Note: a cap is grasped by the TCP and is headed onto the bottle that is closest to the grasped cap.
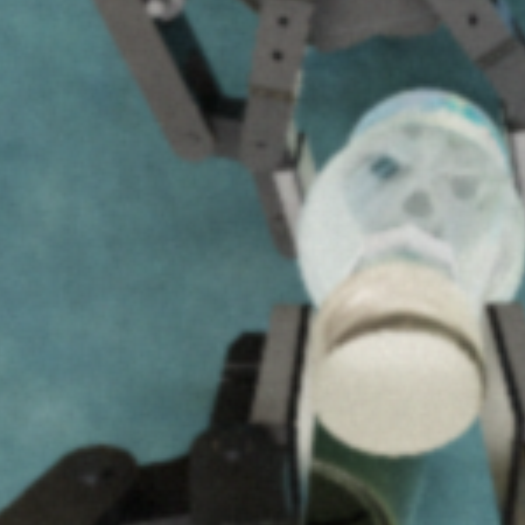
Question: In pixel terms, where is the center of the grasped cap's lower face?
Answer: (395, 329)
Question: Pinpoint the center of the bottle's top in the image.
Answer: (400, 303)
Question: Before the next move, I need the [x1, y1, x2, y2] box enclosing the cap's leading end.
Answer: [314, 262, 475, 389]
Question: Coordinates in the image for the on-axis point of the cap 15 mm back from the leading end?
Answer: (398, 382)
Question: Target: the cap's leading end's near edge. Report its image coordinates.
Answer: (412, 263)
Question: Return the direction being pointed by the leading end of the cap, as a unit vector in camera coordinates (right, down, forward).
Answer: [0.03, -0.48, 0.88]
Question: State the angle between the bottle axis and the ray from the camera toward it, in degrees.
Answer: 19°
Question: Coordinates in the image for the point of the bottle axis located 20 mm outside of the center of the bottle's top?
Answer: (393, 338)
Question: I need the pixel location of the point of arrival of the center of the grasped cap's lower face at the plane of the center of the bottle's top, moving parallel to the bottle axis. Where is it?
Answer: (400, 304)
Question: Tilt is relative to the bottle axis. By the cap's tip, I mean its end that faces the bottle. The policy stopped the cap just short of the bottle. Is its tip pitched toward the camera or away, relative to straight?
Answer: Its tip is pitched toward the camera.
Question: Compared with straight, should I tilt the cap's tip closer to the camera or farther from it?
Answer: Farther from the camera.
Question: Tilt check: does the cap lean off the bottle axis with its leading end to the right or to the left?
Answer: Left
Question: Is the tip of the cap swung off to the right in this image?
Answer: No.
